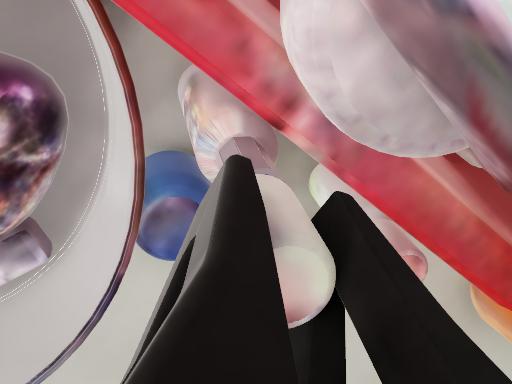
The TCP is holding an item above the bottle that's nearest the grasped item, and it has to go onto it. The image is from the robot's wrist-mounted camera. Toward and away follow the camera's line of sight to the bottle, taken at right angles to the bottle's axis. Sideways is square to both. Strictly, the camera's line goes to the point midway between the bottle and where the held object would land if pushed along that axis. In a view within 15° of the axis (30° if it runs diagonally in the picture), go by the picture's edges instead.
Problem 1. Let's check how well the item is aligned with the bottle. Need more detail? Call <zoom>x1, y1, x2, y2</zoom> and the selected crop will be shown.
<zoom>130, 60, 410, 340</zoom>
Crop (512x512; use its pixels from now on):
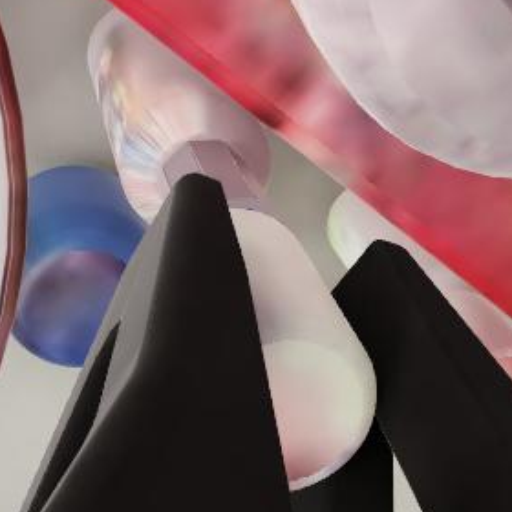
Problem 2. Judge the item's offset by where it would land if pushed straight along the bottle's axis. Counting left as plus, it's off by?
2.6 mm
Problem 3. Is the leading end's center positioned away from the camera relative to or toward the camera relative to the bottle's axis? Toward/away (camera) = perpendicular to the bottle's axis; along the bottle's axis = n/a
toward
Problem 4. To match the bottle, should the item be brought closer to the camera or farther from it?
Farther
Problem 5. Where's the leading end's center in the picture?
(225, 279)
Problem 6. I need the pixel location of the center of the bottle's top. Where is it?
(234, 244)
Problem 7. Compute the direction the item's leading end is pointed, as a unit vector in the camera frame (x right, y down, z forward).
[-0.18, -0.39, 0.90]
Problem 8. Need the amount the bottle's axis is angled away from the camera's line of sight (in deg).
25.8 degrees
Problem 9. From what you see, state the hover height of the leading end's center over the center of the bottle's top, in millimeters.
19.7 mm
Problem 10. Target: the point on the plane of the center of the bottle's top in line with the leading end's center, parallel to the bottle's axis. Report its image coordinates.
(195, 210)
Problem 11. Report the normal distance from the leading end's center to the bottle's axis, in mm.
6.8 mm
